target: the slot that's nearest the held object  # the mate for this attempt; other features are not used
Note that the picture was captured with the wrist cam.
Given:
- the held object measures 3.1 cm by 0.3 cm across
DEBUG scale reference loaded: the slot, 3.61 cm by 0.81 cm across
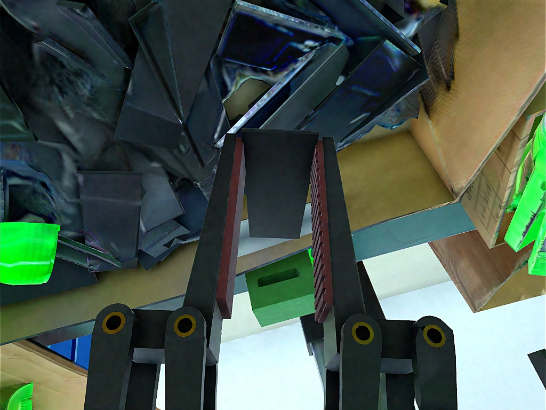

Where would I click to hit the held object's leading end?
(274, 236)
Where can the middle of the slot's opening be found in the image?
(278, 277)
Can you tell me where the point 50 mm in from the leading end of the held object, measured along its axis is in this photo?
(276, 191)
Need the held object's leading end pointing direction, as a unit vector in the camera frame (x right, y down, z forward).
[-0.02, 0.53, 0.85]
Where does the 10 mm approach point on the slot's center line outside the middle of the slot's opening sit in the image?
(277, 272)
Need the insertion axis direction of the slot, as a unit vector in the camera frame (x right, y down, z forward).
[0.11, 0.54, 0.84]
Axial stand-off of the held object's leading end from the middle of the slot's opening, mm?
80.1 mm
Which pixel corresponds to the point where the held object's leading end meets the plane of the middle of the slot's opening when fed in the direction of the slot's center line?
(284, 281)
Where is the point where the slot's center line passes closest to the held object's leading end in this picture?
(266, 231)
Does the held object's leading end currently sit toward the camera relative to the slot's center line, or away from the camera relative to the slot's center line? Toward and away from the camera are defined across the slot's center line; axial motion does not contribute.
Toward
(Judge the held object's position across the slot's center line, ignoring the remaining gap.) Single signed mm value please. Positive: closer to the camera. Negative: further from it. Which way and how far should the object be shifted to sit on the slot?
-4.3
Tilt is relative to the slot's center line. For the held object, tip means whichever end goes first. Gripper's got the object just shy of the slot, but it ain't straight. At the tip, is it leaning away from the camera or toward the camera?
Away
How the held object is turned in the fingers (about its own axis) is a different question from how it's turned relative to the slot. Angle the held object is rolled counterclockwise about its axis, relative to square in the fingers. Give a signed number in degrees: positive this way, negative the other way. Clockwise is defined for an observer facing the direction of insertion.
0
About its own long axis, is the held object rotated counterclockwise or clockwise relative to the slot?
Clockwise
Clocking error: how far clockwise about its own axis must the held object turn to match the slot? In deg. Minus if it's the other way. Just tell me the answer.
-15
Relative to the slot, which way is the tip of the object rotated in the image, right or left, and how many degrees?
Left, 7 degrees
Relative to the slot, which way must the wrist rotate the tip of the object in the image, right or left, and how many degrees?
Right, 7 degrees
